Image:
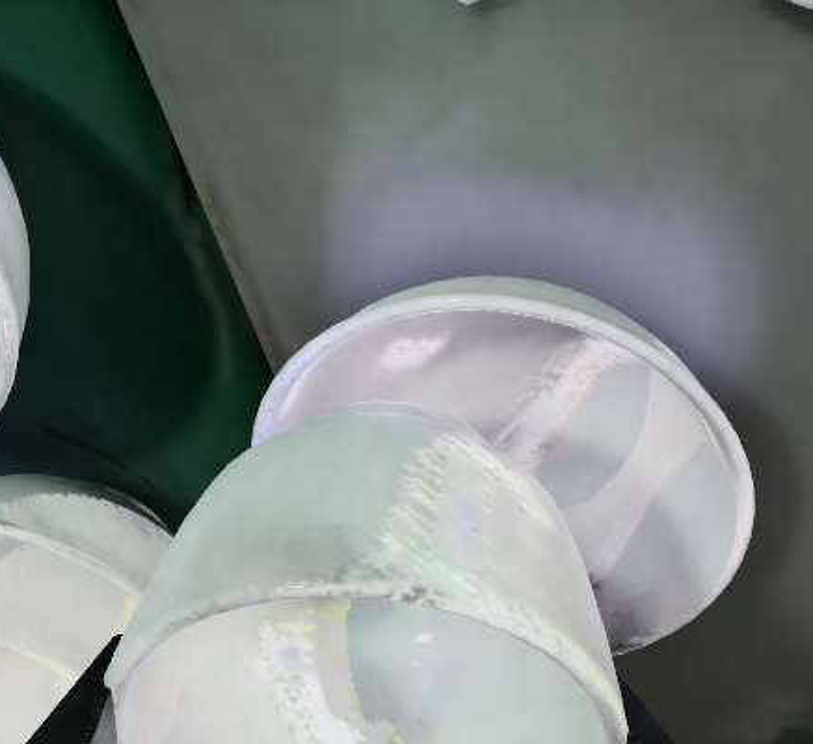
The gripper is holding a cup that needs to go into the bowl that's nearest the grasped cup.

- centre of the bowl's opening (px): [491, 507]
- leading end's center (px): [389, 492]
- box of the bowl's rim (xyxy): [263, 311, 736, 659]
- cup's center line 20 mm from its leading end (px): [379, 584]
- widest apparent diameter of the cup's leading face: 246 px
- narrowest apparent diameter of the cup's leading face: 174 px
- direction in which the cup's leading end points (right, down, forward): [0.05, -0.62, 0.78]
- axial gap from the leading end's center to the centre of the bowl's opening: 5.7 mm
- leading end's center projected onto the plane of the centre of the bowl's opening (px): [396, 469]
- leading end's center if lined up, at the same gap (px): [486, 531]
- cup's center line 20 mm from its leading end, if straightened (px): [362, 581]
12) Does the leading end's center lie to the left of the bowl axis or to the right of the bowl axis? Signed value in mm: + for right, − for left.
-17.8
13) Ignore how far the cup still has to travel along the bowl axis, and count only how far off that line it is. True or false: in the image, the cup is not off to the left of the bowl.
False
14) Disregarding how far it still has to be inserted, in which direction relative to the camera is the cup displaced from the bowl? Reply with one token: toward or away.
toward
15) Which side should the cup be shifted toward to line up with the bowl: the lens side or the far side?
the far side
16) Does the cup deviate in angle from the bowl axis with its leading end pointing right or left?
left
